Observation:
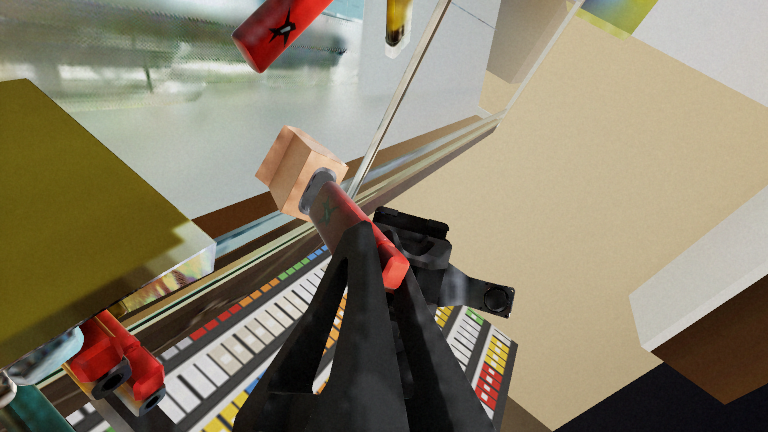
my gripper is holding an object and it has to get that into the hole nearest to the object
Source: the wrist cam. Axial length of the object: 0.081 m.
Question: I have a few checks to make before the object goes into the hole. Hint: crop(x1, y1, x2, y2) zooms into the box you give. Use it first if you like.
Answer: crop(250, 120, 380, 250)
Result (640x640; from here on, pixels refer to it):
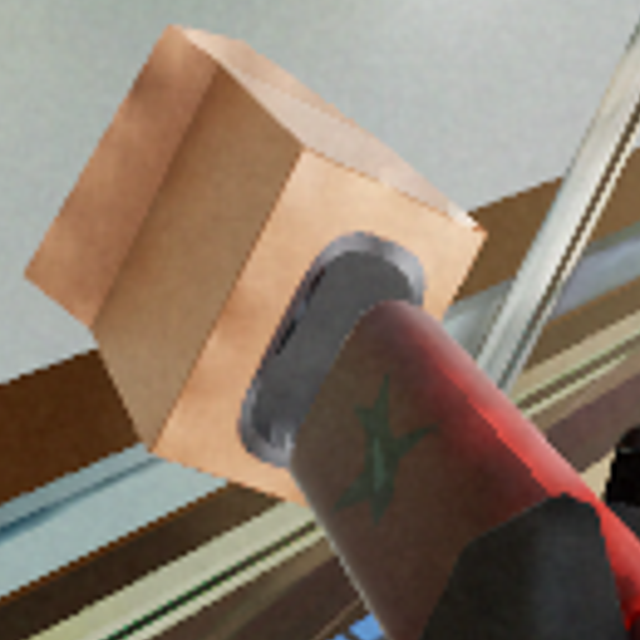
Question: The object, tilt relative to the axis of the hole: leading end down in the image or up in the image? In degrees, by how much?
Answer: 0°
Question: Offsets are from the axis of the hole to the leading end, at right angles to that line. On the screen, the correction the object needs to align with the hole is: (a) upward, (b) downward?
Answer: (b) downward
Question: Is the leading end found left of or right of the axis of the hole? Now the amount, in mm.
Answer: 2.4 mm left
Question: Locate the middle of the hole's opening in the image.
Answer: [332, 355]
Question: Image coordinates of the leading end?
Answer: [359, 394]
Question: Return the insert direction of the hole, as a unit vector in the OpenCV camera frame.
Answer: [-0.43, -0.41, 0.80]
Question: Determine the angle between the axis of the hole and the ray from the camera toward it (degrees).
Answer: 26
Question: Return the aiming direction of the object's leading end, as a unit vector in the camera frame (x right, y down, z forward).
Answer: [-0.42, -0.42, 0.81]
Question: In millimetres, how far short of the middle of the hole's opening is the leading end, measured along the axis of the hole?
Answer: 20.5 mm
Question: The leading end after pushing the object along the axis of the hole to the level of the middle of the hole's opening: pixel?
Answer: [309, 328]
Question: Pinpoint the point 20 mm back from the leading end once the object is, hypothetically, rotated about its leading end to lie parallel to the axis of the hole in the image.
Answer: [418, 470]
